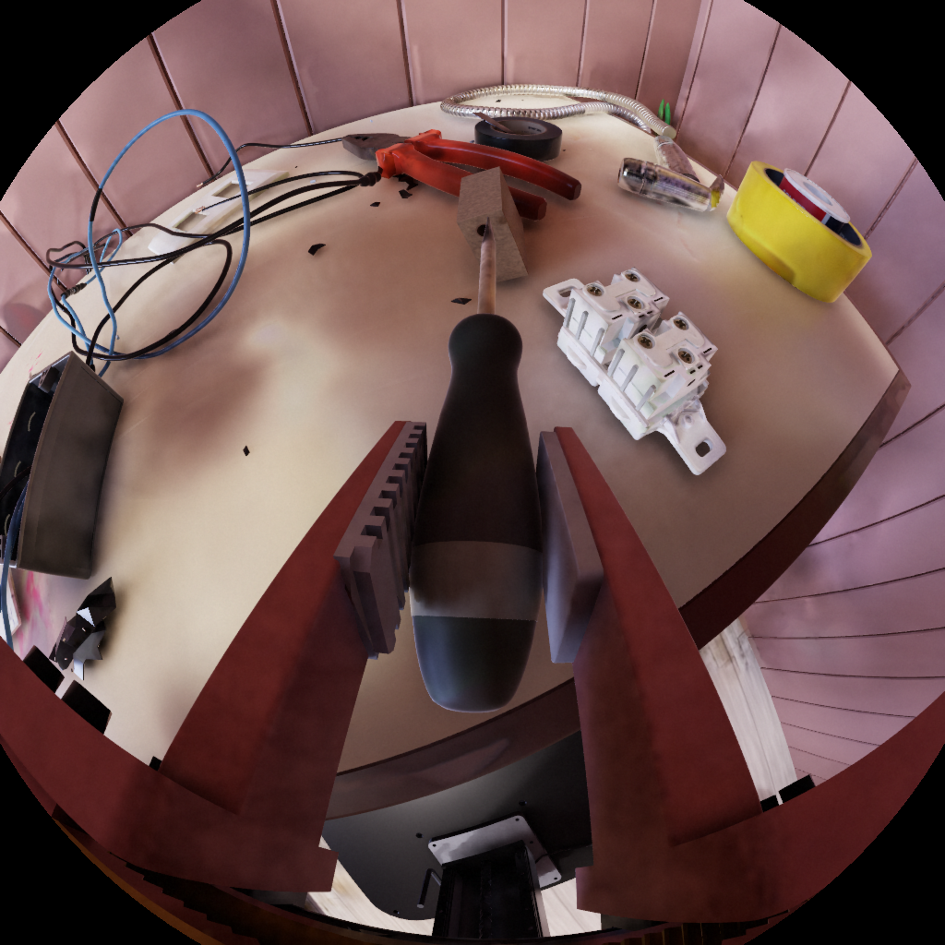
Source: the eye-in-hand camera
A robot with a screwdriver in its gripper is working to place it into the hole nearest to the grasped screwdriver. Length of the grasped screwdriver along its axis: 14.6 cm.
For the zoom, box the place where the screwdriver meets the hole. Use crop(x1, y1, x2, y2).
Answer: crop(430, 170, 530, 270)
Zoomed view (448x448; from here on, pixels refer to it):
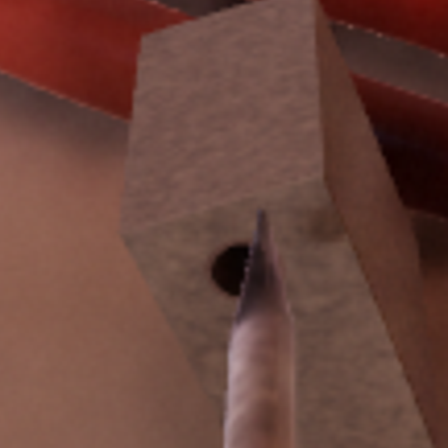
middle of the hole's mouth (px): (245, 271)
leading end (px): (266, 227)
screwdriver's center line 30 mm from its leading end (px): (261, 411)
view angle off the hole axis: 33 deg
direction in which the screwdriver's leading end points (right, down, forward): [0.05, -0.91, 0.42]
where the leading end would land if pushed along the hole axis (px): (266, 210)
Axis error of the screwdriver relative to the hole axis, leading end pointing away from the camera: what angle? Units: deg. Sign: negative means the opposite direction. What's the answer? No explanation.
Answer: +5
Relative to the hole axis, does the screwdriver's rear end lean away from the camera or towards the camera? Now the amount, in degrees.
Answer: towards, 5 deg
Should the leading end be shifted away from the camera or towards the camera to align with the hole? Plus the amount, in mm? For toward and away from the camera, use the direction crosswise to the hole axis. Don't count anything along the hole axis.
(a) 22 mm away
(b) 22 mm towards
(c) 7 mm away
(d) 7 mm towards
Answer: c
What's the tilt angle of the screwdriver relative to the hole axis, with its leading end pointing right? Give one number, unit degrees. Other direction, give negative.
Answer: +1
